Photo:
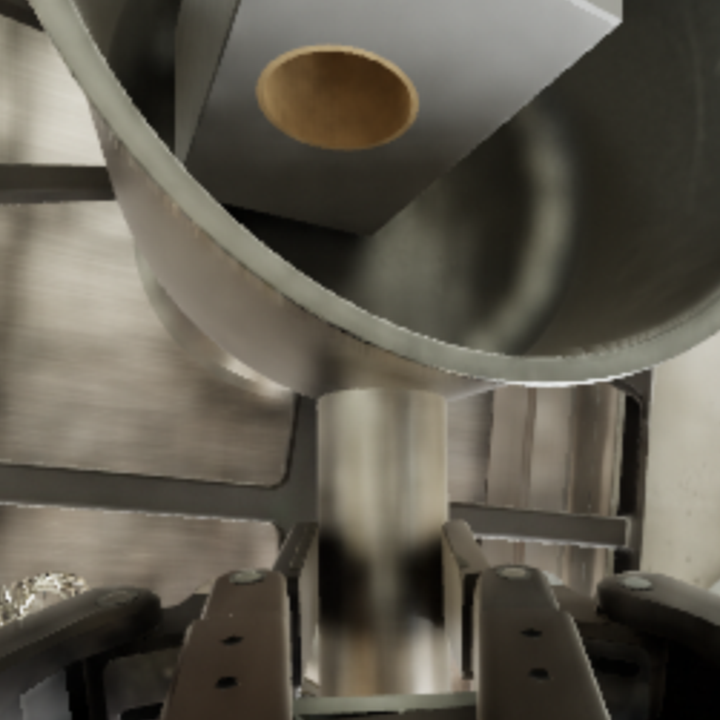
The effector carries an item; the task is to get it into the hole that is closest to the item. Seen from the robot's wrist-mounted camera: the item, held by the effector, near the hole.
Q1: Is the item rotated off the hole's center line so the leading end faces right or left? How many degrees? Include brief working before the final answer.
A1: Leading end at x=382, y=402
50 mm back along its center line: x=384, y=609
If it were straight, that would be at x=381, y=607
The difference has a component of 2.3 px right
At about 4.14 px/mm, that's 2.3 / 4.14 = 0.6 mm
Its back end leans asin(0.6 / 50) = 1° that way, so its leading end points left
=> left, 1°
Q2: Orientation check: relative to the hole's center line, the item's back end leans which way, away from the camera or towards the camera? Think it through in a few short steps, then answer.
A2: If it were straight, the item would be seen about 82° from end-on
It's seen about 78° from end-on
Its back end leans 82 - 78 = 4° towards the camera, so its leading end points away from the camera
=> towards
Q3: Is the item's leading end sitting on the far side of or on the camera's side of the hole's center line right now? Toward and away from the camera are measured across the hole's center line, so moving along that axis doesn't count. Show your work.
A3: Leading end at x=382, y=402, hole at x=338, y=104
Gap along the axis ≈ 65.4 mm
Pushed straight in, it lands at x=382, y=131
Its miss has a component of 24.2 px away from the camera
Scale that way ≈ 2.67 px/mm
Offset = 24.2 / 2.67 = 9.1 mm
=> far side
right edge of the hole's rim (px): x=411, y=108
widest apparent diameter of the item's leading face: 129 px
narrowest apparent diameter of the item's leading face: 26 px
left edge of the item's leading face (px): x=317, y=401
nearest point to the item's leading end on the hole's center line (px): x=338, y=395
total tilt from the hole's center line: 3°
